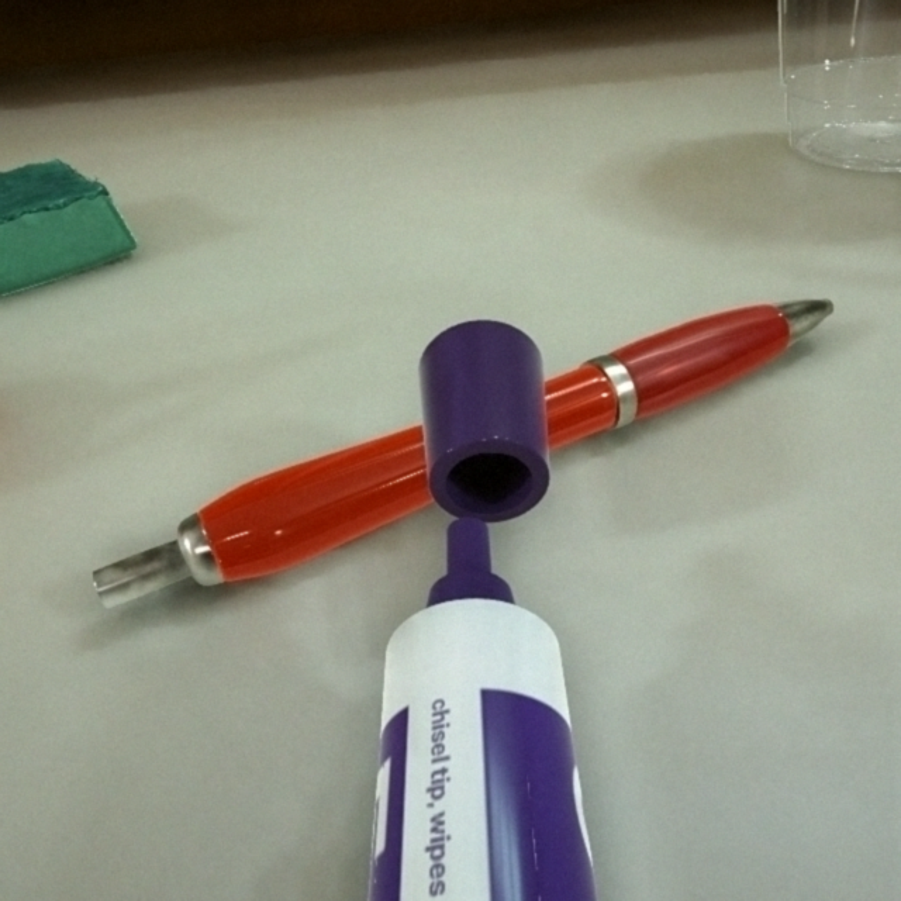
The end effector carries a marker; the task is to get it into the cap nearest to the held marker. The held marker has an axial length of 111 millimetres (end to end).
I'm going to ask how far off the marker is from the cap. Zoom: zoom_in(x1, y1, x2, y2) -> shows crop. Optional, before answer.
zoom_in(210, 410, 660, 860)
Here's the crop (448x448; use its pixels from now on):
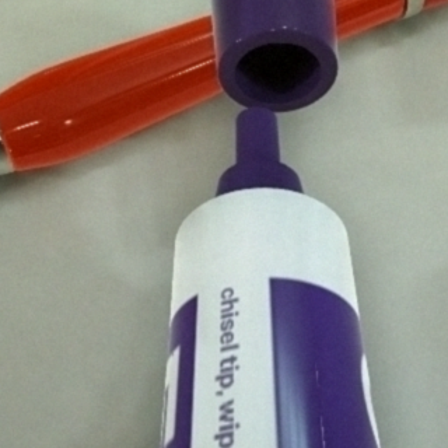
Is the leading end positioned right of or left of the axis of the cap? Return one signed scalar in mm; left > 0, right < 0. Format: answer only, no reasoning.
3.0
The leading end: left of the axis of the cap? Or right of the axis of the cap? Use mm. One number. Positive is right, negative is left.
-3.0
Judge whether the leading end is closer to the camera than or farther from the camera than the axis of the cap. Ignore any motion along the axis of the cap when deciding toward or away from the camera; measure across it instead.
Closer
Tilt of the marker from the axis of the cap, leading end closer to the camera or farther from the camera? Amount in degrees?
Farther, 6°
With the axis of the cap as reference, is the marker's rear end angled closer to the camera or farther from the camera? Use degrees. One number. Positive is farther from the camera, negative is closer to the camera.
-6
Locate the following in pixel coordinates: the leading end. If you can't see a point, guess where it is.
(256, 110)
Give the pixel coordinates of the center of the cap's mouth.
(277, 74)
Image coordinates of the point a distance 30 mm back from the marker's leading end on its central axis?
(265, 346)
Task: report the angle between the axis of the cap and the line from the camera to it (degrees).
46°
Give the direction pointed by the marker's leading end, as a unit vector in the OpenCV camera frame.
[-0.01, -0.61, 0.79]
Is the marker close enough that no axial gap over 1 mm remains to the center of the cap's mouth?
No
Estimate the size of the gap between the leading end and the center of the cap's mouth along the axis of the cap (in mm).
7.8 mm
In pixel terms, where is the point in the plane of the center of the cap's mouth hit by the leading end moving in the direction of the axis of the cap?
(254, 64)
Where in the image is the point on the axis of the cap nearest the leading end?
(281, 120)
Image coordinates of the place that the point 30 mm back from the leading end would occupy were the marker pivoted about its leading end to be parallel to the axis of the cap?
(267, 363)
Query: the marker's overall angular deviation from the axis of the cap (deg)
6°
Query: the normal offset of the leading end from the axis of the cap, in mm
3.6 mm
